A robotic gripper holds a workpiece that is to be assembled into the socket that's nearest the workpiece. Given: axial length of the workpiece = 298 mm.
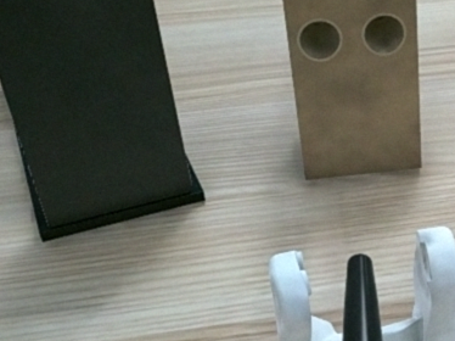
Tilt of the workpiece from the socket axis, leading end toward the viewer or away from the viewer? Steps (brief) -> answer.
If it were straight, the workpiece would be seen about 39° from end-on
It's seen about 46° from end-on
Its tail end leans 46 - 39 = 7° away from the viewer, so its leading end points toward the viewer
Answer: Toward
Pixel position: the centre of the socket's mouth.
x=319, y=40
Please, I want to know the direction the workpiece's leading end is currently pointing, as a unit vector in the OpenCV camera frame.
[-0.08, -0.72, 0.69]
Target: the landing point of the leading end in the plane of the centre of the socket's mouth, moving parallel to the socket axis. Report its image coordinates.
x=325, y=39
